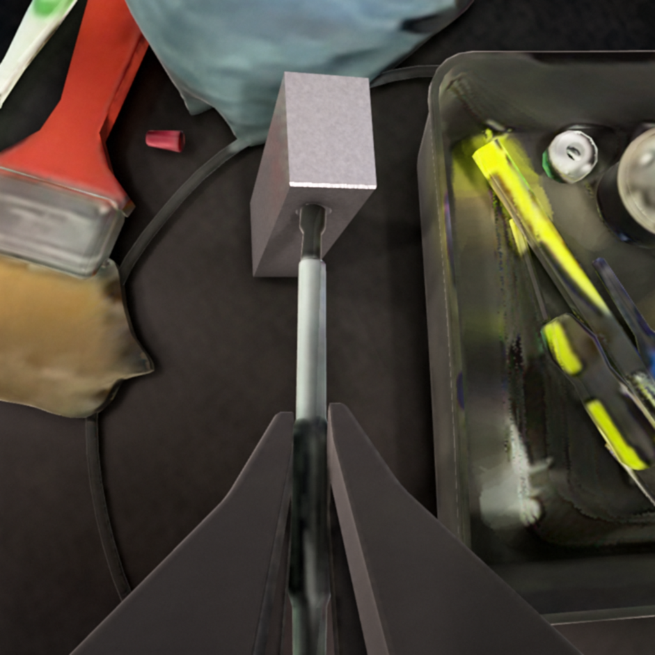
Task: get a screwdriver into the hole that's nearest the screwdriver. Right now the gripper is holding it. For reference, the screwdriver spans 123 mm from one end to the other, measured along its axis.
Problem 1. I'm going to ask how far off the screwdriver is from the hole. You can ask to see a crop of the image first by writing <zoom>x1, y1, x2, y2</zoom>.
<zoom>220, 150, 400, 330</zoom>
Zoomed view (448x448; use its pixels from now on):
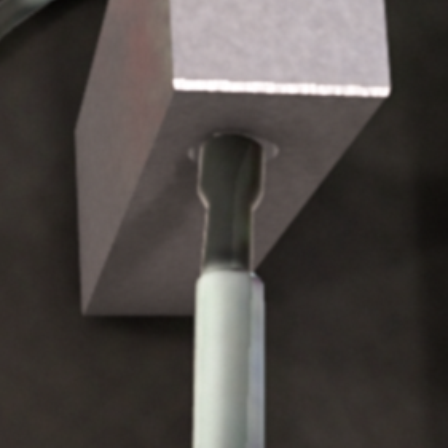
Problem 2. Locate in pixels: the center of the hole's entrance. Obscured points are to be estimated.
(233, 152)
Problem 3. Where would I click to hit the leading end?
(232, 146)
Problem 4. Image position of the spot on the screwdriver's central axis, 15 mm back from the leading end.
(231, 290)
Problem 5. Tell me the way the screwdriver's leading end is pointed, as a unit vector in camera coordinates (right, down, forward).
[0.00, -0.93, 0.36]
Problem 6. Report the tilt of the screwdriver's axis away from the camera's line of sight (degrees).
58°
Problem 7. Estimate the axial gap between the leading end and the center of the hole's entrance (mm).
1 mm
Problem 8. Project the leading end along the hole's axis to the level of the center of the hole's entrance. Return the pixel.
(231, 136)
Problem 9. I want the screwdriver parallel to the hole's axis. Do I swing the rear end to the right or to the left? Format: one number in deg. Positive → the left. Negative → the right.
-3
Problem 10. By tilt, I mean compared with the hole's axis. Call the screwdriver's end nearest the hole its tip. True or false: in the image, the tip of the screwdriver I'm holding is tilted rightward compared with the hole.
True
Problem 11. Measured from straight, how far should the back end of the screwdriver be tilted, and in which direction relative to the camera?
12°, away from the camera
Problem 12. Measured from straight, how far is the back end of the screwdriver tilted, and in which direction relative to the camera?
12°, toward the camera
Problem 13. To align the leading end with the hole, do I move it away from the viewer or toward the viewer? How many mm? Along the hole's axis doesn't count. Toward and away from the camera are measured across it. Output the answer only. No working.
away, 4 mm
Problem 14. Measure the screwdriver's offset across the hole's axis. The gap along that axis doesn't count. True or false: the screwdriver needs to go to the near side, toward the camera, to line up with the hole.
False
